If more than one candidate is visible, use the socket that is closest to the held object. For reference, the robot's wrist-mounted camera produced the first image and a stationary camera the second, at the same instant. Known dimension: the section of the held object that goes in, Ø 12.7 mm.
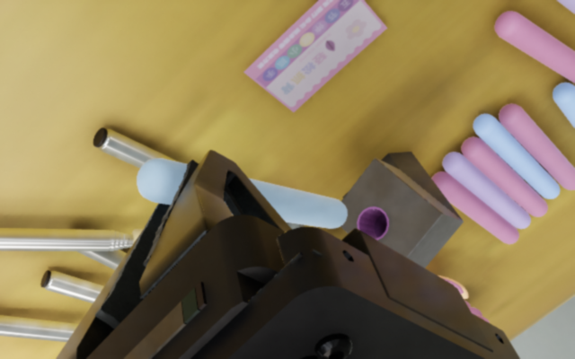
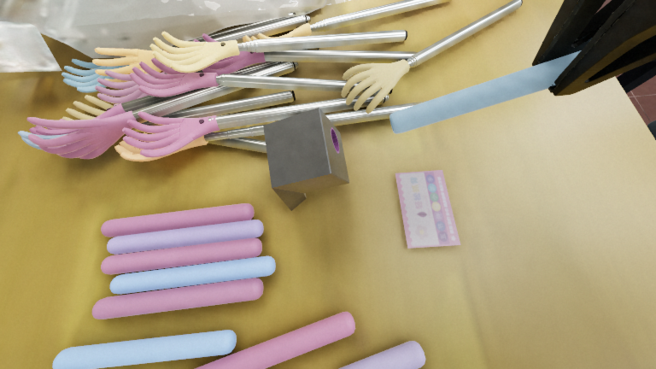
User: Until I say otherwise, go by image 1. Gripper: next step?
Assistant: Swing the held object's rear end 3 degrees to the near side, pivoting on its leading end. Move the held object 2.5 mm to the near side. Then guide it straight in.
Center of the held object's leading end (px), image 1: (336, 214)
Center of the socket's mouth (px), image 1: (372, 223)
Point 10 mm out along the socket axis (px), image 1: (364, 221)
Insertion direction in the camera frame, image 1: [0.50, 0.16, 0.85]
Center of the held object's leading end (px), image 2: (391, 124)
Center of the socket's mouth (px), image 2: (335, 140)
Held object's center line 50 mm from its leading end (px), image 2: (486, 94)
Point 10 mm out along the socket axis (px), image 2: (351, 136)
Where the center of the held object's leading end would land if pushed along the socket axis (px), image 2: (336, 140)
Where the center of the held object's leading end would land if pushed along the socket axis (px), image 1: (368, 222)
